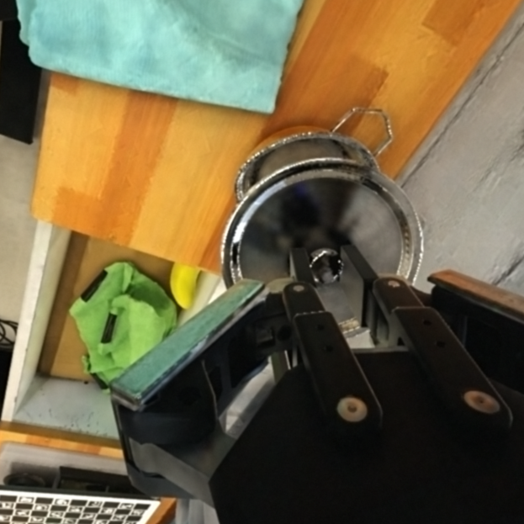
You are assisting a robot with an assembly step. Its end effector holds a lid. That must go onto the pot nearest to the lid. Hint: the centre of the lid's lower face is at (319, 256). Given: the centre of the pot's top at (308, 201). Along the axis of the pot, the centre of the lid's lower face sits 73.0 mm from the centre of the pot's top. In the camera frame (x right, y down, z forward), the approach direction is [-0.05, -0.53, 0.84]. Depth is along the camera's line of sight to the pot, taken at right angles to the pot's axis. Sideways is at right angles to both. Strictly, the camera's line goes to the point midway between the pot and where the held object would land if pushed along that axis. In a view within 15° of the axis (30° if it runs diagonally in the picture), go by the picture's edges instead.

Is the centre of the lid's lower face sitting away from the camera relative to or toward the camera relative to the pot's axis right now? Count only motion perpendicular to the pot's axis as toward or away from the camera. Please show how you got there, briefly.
Leading end at (319, 256), pot at (308, 201)
Gap along the axis ≈ 73.0 mm
Pushed straight on, it lands at (296, 190)
Its miss has a component of 14.0 px toward the camera
Scale that way ≈ 1.28 px/mm
Offset = 14.0 / 1.28 = 10.9 mm
Answer: toward
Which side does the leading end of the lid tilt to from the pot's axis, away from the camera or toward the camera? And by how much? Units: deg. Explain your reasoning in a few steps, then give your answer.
If it were straight, the lid would be seen about 40° from end-on
It's seen about 27° from end-on
Its back end leans 40 - 27 = 13° toward the camera, so its leading end points away from the camera
Answer: away, 13°
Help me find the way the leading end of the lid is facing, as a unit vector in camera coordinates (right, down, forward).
[-0.01, -0.32, 0.95]
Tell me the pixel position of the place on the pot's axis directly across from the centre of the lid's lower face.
(335, 269)
